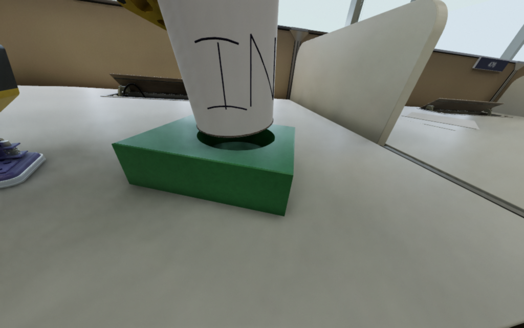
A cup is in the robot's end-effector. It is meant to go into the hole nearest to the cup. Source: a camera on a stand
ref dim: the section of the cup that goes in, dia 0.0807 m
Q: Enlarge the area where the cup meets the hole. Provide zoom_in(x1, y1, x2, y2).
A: zoom_in(110, 0, 370, 260)
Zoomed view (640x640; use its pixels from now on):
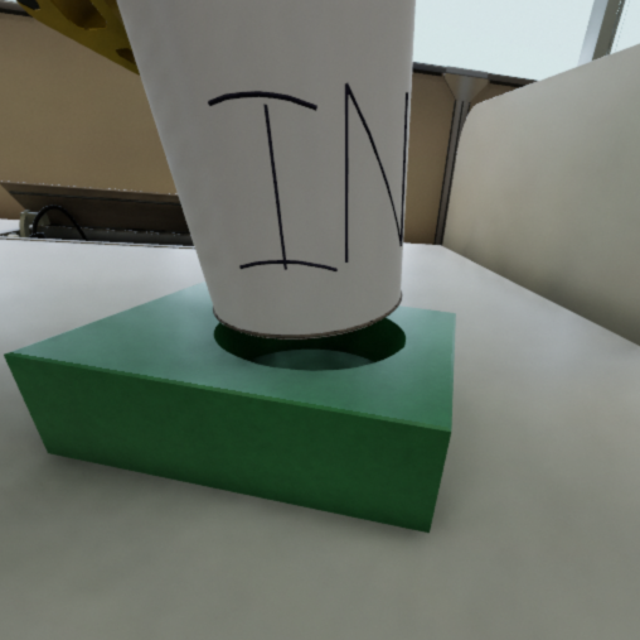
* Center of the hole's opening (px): (313, 329)
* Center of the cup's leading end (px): (310, 299)
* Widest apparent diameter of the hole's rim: 192 px
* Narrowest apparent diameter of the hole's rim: 67 px
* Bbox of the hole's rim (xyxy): [213, 302, 405, 370]
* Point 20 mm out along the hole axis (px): (313, 284)
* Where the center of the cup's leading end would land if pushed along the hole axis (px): (310, 329)
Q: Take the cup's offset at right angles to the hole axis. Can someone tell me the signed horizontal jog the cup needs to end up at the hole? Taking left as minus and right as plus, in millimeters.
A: +1.4 mm
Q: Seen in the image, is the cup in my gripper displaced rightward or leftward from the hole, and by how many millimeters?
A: Leftward, 1.4 mm
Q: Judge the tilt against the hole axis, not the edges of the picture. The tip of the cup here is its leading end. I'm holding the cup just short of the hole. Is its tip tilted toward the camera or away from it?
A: Away from the camera.
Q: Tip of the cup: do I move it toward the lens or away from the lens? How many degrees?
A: Toward the lens, 5°
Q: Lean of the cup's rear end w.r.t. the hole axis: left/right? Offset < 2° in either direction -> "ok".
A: Left
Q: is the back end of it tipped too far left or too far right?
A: left
